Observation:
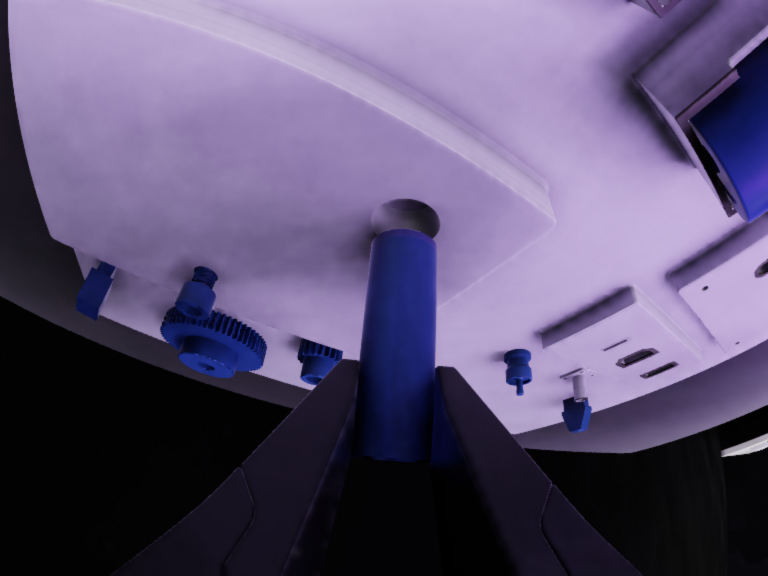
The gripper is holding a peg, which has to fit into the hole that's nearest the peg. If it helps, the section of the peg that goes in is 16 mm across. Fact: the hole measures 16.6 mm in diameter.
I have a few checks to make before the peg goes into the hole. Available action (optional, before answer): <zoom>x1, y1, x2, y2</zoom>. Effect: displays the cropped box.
<zoom>200, 110, 590, 500</zoom>
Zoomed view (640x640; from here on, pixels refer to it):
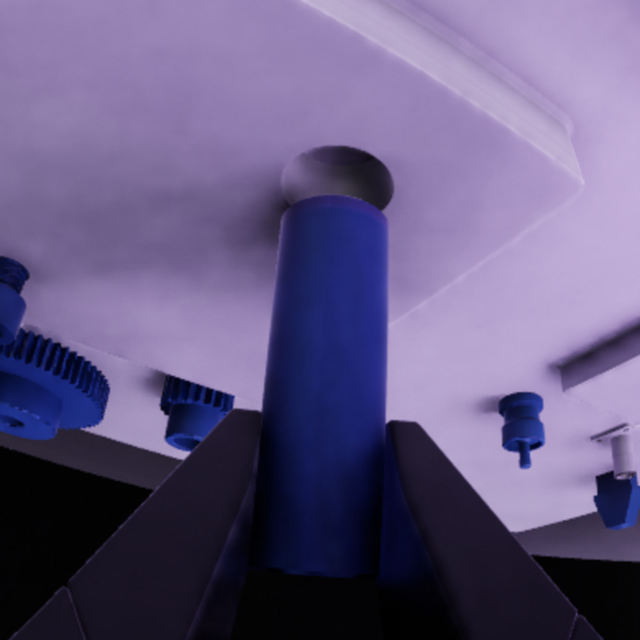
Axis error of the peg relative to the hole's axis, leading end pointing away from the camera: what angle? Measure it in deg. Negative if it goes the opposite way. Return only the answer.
-8
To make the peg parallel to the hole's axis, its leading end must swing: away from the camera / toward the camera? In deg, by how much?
away, 8 degrees
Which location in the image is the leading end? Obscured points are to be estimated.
[335, 223]
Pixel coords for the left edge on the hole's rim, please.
[281, 184]
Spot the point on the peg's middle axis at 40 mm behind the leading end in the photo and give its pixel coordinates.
[316, 500]
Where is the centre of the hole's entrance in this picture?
[337, 188]
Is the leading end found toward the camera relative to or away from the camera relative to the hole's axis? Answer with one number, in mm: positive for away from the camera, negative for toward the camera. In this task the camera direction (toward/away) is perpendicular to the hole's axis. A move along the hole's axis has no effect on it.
2.4
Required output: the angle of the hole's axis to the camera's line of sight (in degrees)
46 degrees
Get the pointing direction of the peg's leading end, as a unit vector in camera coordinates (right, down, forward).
[0.08, -0.89, 0.44]
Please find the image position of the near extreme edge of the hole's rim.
[340, 146]
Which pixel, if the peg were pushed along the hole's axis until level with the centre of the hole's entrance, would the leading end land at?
[337, 198]
